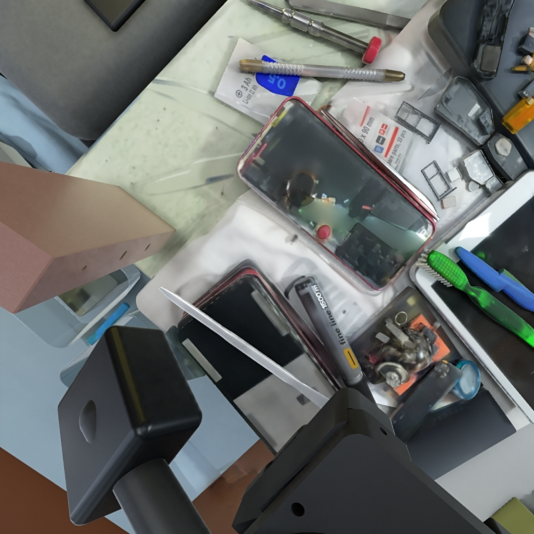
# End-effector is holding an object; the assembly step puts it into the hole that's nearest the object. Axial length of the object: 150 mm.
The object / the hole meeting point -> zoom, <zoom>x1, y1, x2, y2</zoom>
<zoom>100, 220, 210, 330</zoom>
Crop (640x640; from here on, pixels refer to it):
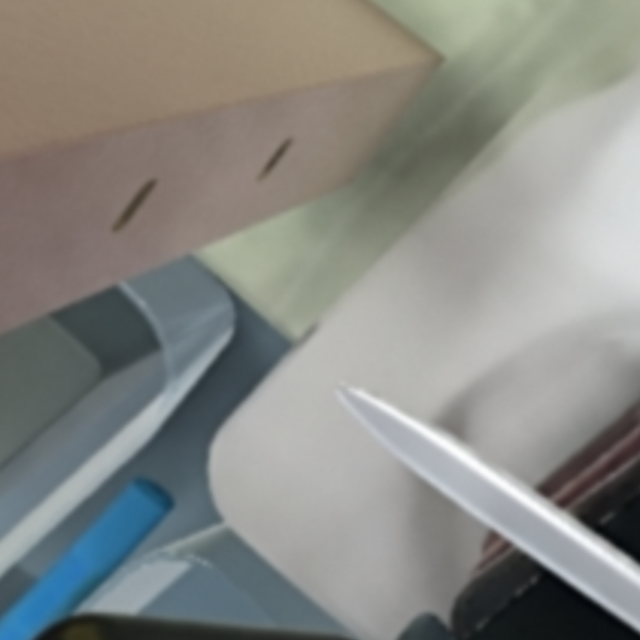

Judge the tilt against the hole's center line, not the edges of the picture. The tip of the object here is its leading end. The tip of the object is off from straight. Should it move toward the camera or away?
toward

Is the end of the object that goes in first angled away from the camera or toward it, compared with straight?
away

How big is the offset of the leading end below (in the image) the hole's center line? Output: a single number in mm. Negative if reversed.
2.8

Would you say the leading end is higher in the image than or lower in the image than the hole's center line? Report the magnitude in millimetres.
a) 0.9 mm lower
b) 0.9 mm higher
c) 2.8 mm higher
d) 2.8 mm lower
d
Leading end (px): (337, 386)
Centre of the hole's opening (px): (134, 205)
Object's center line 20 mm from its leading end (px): (501, 500)
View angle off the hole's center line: 76 deg
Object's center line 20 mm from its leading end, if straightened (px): (500, 502)
